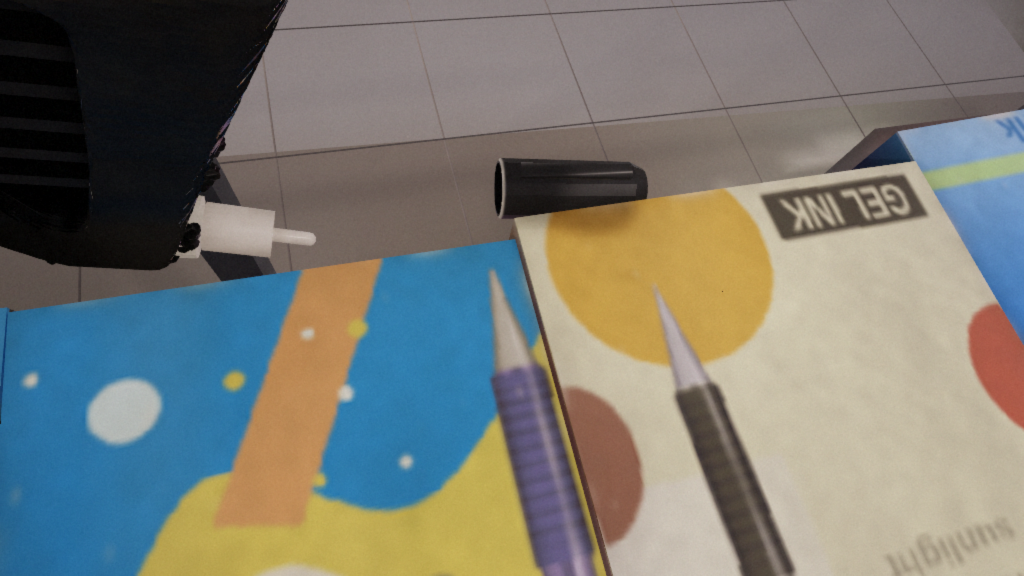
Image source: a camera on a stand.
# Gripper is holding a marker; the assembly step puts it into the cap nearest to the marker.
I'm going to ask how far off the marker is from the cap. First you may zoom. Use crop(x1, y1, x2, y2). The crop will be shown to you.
crop(160, 60, 550, 450)
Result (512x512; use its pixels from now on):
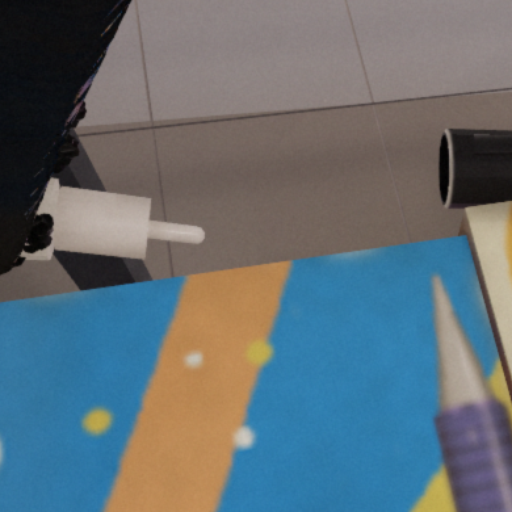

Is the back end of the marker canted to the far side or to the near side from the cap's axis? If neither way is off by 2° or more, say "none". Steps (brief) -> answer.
If it were straight, the marker would be seen about 99° from end-on
It's seen about 87° from end-on
Its back end leans 99 - 87 = 12° to the near side, so its leading end points to the far side
Answer: Near side

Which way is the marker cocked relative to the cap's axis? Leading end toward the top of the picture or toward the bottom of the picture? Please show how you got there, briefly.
Leading end at (204,236)
10 mm back along its center line: (116,225)
If it were straight, that would be at (119,236)
The difference has a component of 12.2 px toward the top of the picture
At about 8.33 px/mm, that's 12.2 / 8.33 = 1.5 mm
Its back end leans asin(1.5 / 10) = 9° that way, so its leading end points toward the bottom of the picture
Answer: Down
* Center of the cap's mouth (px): (443,168)
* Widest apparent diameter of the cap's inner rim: 68 px
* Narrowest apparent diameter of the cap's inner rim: 10 px
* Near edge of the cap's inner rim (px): (449,167)
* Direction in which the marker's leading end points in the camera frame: [0.92, 0.10, 0.38]

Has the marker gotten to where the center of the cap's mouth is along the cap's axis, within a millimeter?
No
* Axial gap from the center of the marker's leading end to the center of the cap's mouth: 30.2 mm
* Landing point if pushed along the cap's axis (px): (444,234)
